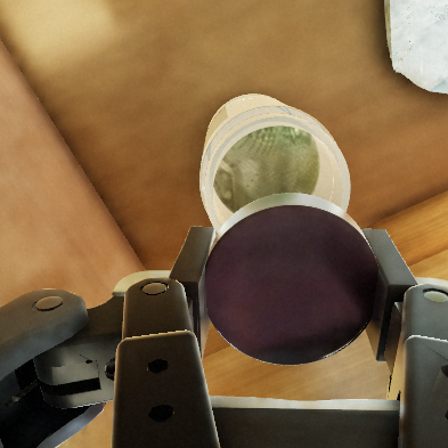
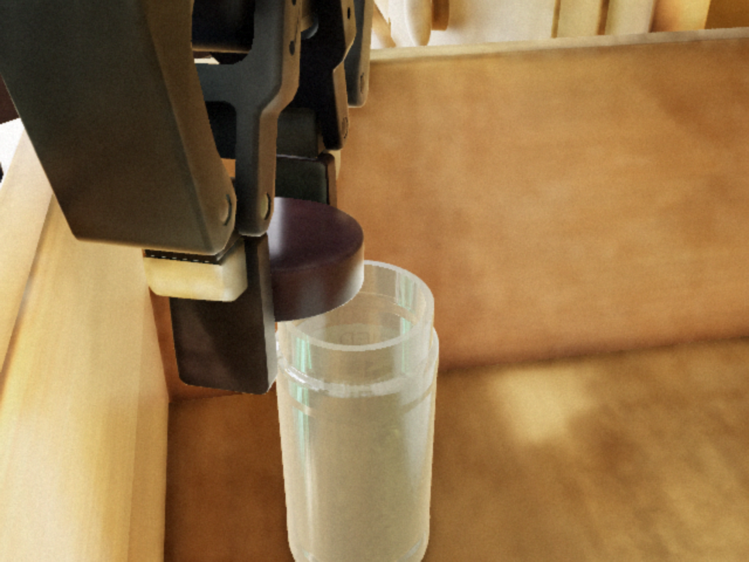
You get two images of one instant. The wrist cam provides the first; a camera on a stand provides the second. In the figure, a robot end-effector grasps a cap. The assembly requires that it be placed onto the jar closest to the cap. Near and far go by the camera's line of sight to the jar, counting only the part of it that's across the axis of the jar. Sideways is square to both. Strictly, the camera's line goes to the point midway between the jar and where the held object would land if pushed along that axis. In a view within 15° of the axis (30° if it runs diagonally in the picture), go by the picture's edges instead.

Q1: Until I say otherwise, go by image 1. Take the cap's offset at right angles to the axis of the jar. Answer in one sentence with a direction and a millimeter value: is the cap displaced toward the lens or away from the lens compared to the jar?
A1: It is displaced 19.3 mm away from the lens.
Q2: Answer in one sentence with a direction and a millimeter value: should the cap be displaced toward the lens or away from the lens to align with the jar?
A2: It should be displaced 19.3 mm toward the lens.
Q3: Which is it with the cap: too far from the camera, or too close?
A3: Too far from the camera, 19.3 mm.
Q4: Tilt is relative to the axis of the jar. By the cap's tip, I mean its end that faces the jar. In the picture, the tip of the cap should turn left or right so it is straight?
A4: left
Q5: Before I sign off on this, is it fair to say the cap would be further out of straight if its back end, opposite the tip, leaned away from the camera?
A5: No
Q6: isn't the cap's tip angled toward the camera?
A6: no
